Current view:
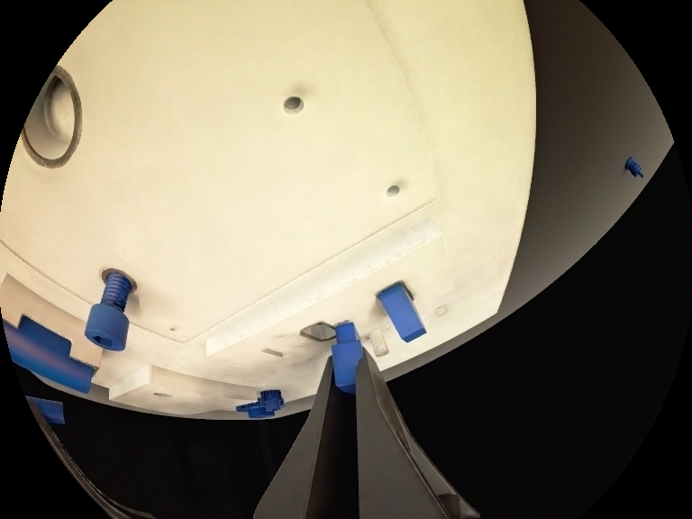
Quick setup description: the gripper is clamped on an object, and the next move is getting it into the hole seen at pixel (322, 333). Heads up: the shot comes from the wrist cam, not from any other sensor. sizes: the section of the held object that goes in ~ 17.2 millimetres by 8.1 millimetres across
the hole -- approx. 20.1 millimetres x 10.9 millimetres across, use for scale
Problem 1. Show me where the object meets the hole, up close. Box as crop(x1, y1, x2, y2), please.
crop(280, 290, 410, 420)
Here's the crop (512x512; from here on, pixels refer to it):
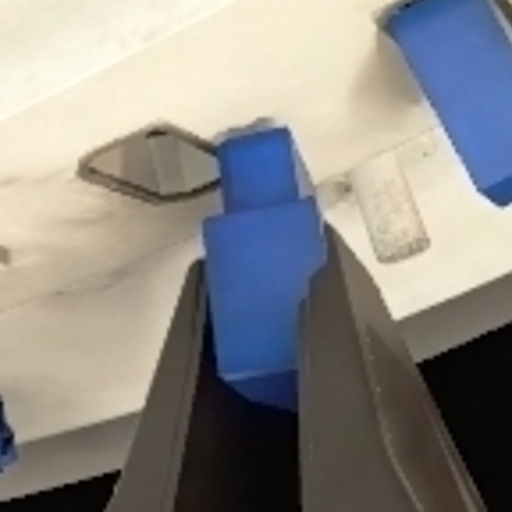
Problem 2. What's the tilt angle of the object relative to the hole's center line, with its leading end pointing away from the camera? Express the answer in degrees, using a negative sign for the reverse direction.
5
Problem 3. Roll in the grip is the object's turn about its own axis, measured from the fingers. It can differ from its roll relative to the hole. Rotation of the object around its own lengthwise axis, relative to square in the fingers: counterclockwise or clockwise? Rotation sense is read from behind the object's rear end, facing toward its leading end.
Clockwise
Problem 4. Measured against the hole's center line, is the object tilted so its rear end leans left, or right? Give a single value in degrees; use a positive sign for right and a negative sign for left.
-7
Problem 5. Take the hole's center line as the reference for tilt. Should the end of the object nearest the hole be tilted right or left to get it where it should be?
left
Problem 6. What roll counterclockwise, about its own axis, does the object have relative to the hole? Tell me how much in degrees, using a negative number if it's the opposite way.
-16
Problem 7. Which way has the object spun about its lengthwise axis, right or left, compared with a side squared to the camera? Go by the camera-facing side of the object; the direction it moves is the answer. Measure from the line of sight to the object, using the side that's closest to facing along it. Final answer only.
Left
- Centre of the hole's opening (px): [165, 169]
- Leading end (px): [267, 167]
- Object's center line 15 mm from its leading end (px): [286, 292]
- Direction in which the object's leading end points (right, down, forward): [-0.13, -0.72, 0.69]
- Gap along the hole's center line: 3.1 mm
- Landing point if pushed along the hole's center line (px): [260, 142]
